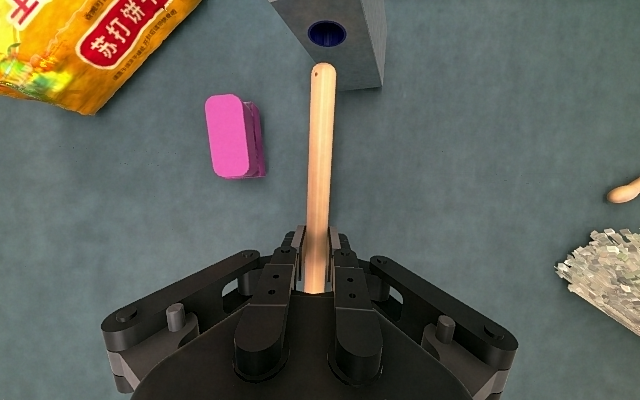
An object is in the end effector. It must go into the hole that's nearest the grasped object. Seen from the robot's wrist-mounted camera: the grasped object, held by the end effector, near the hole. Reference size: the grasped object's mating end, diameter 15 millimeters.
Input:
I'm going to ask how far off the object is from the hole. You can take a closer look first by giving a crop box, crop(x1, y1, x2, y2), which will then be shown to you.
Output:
crop(220, 0, 420, 200)
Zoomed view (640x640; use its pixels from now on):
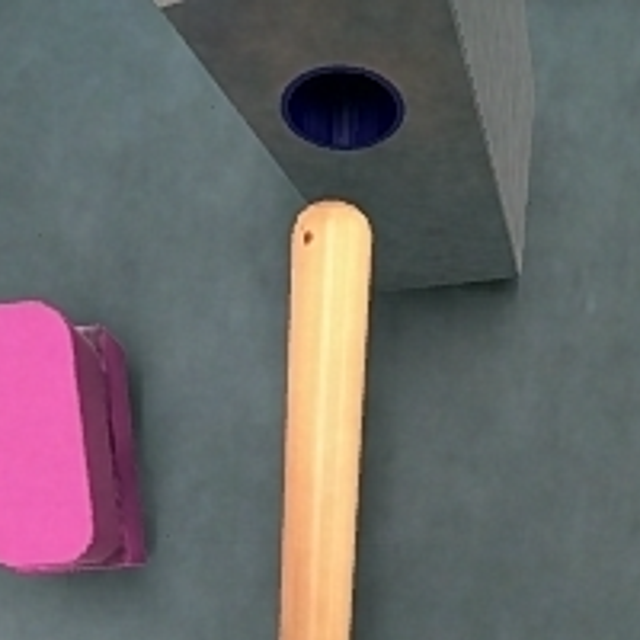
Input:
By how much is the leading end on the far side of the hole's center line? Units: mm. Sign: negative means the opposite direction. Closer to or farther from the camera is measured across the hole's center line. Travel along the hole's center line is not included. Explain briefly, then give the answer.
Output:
Leading end at (333, 206), hole at (342, 111)
Gap along the axis ≈ 10.9 mm
Pushed straight in, it lands at (336, 143)
Its miss has a component of 32.5 px away from the camera
Scale that way ≈ 3.61 px/mm
Offset = 32.5 / 3.61 = 9.0 mm
Answer: 9.0
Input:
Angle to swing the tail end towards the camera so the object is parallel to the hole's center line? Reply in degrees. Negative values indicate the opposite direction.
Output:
7
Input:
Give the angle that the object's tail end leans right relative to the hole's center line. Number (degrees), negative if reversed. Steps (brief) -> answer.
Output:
Leading end at (333, 206)
50 mm back along its center line: (321, 479)
If it were straight, that would be at (320, 477)
The difference has a component of 1.2 px right
At about 5.01 px/mm, that's 1.2 / 5.01 = 0.2 mm
Its tail end leans asin(0.2 / 50) = 0° that way
Answer: 0
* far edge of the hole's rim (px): (340, 145)
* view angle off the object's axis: 71 degrees
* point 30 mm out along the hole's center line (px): (333, 292)
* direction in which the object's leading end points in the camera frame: [0.05, -0.97, -0.23]
